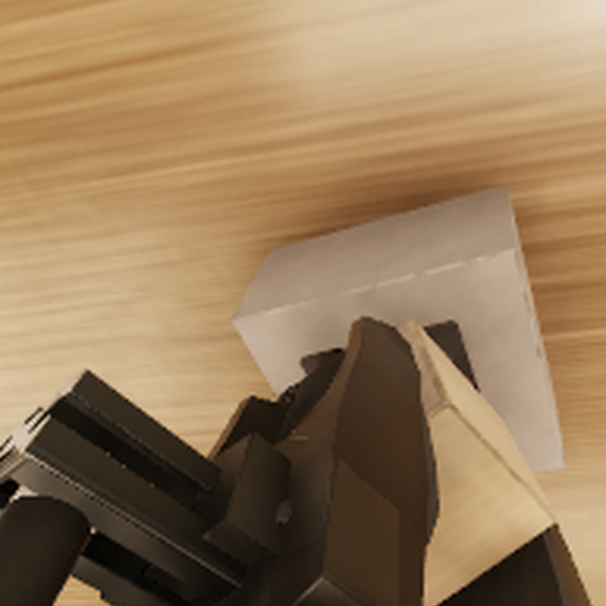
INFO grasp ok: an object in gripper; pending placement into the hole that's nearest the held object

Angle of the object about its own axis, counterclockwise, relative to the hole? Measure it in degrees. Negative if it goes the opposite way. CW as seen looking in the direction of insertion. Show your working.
Across its leading end, its midline runs from (341, 466) to (462, 373)
Matched to the hole, that would run from (327, 448) to (473, 393)
So it's rolled about 20° counterclockwise
=> +20
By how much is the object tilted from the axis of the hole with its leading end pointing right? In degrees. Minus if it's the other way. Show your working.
Leading end at (400, 420)
10 mm back along its center line: (408, 450)
If it were straight, that would be at (395, 458)
The difference has a component of 11.9 px right
At about 5.57 px/mm, that's 11.9 / 5.57 = 2.1 mm
Its rear end leans asin(2.1 / 10) = 12° that way, so its leading end points left
=> -12
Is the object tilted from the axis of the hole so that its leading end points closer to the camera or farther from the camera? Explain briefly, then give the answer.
Leading end at (400, 420)
10 mm back along its center line: (408, 450)
If it were straight, that would be at (395, 458)
The difference has a component of 7.6 px closer to the camera
At about 3.9 px/mm, that's 7.6 / 3.9 = 1.9 mm
Its rear end leans asin(1.9 / 10) = 11° that way, so its leading end points farther from the camera
=> Farther
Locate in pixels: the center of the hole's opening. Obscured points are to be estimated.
(400, 404)
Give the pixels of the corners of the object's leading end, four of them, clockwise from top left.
(285, 418), (412, 316), (505, 423), (391, 508)
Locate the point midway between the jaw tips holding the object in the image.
(414, 455)
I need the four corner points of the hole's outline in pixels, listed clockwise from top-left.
(293, 356), (456, 319), (497, 446), (356, 472)
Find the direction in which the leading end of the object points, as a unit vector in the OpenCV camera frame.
[-0.19, -0.48, 0.86]
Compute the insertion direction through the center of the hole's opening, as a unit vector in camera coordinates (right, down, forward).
[0.05, -0.63, 0.78]
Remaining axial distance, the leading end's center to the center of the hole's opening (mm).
4.5 mm
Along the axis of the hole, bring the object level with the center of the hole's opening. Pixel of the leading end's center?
(402, 405)
